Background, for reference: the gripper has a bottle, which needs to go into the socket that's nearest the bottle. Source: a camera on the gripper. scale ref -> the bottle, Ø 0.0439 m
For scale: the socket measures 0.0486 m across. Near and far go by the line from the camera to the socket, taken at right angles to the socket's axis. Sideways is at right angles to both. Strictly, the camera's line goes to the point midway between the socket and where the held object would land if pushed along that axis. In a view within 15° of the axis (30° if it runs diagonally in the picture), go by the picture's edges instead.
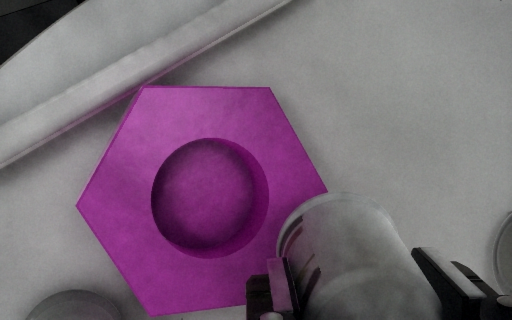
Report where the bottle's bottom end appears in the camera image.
(336, 247)
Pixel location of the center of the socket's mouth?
(212, 198)
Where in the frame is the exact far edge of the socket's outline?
(265, 218)
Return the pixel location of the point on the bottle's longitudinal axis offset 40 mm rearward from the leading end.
(363, 310)
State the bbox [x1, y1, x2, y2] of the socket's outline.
[150, 137, 269, 258]
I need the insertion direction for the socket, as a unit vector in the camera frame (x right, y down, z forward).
[-0.32, -0.02, 0.95]
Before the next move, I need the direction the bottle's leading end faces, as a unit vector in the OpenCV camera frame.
[-0.04, -0.28, 0.96]
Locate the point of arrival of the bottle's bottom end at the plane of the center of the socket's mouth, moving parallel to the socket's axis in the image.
(298, 232)
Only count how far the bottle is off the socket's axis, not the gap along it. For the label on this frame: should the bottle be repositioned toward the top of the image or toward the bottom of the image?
Top
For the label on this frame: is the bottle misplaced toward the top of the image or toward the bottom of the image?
Bottom
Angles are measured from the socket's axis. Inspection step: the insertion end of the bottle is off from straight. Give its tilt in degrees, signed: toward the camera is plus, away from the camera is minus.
-9°
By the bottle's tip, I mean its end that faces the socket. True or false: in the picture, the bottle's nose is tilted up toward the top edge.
True
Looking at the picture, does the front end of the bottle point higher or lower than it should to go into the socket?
higher
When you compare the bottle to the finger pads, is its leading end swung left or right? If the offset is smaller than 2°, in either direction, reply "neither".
neither
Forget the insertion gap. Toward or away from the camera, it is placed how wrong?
Too far away from the camera
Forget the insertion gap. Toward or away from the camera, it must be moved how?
Toward the camera
